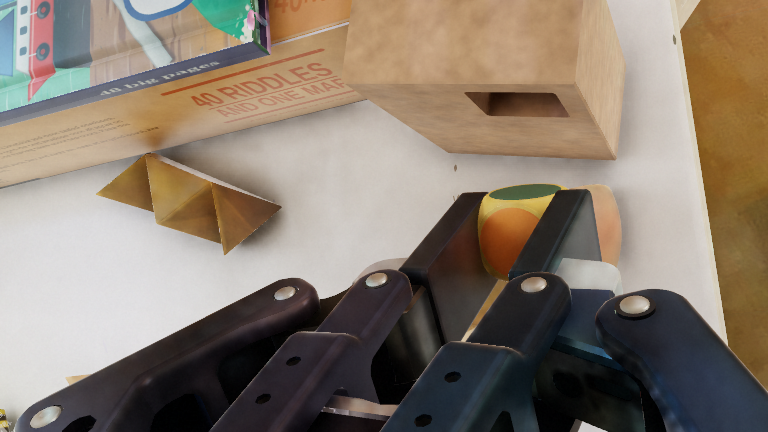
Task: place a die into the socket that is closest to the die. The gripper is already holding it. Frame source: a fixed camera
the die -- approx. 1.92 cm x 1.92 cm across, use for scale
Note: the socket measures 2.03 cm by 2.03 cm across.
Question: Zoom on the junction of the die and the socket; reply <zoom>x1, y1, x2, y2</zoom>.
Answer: <zoom>430, 60, 640, 270</zoom>
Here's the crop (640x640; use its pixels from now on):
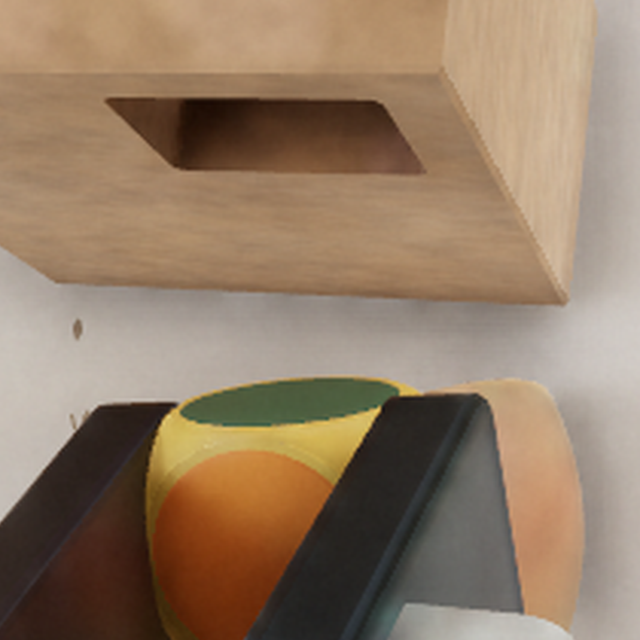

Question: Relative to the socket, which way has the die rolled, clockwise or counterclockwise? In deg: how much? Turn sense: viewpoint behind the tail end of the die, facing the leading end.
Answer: counterclockwise, 5°

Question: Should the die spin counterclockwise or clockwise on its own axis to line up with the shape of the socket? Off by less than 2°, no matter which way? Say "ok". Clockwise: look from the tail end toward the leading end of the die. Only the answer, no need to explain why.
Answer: clockwise

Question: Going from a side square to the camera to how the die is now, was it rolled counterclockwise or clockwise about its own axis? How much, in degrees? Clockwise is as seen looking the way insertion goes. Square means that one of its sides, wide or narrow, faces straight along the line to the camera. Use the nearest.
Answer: counterclockwise, 19°

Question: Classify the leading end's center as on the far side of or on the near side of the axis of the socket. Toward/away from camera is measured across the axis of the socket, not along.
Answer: far side

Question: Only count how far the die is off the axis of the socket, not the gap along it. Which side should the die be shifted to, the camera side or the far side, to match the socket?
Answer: The camera side, 3.9 mm.

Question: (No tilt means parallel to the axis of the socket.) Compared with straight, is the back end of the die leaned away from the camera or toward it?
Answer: Away from the camera
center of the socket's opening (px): (269, 137)
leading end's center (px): (289, 400)
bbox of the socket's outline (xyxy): [99, 97, 429, 175]
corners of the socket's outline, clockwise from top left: (99, 97), (380, 99), (429, 175), (175, 170)
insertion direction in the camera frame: [0.13, -0.99, 0.09]
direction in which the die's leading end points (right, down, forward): [-0.13, -0.97, -0.22]
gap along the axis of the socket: 19.1 mm
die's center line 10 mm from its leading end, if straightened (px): (274, 532)
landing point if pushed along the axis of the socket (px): (316, 155)
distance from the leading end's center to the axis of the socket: 5.3 mm
